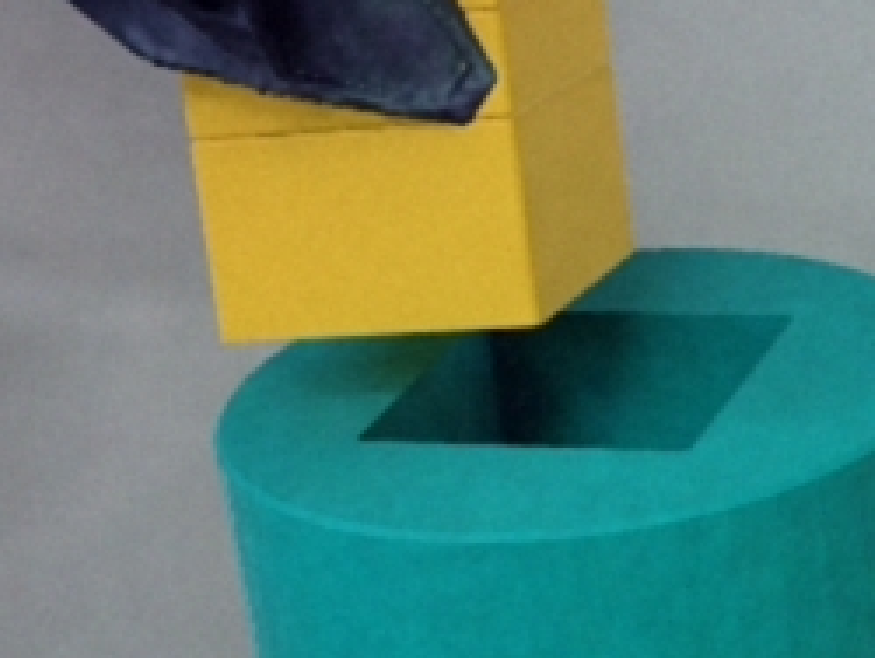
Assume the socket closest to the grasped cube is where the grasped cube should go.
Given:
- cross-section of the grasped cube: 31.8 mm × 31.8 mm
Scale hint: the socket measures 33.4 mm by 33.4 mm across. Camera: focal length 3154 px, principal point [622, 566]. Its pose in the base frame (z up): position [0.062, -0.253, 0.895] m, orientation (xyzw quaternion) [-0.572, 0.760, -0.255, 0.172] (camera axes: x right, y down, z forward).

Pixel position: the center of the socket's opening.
[581, 376]
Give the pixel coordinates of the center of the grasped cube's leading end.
[434, 295]
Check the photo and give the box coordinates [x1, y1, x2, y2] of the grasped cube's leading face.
[218, 250, 636, 343]
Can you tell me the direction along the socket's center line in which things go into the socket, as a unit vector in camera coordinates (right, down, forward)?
[0.12, 0.90, 0.42]
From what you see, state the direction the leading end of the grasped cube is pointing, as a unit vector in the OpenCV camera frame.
[0.12, 0.95, 0.28]
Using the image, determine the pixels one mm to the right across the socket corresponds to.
10.4
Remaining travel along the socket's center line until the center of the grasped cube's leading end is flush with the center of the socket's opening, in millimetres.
8.3 mm
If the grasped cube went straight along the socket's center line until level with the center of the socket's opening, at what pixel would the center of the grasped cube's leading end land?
[446, 375]
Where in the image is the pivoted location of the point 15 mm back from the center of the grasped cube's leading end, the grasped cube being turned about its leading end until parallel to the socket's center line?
[411, 147]
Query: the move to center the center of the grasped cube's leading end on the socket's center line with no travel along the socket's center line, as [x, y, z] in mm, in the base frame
[-6.6, -11.8, 3.9]
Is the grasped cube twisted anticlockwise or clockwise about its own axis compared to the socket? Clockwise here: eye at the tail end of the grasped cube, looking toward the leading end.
Anticlockwise
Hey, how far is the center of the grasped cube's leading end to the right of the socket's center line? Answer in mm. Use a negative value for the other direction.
-13.0
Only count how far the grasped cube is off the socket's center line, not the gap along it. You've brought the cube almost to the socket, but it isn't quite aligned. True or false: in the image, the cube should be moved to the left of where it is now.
False
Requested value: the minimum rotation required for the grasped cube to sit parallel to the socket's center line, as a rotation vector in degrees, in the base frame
[-2, -8, 1]
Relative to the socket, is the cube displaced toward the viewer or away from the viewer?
Away from the viewer
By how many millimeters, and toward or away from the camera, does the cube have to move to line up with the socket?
5.4 mm toward the camera.
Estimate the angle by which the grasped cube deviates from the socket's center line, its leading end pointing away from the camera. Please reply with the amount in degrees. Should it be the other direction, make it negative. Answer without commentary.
-8
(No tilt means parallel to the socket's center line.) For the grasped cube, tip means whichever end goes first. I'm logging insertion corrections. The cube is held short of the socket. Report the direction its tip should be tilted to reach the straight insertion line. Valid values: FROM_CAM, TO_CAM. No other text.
FROM_CAM
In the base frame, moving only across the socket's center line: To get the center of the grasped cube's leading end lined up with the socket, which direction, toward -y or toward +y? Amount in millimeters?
-y, 11.8 mm
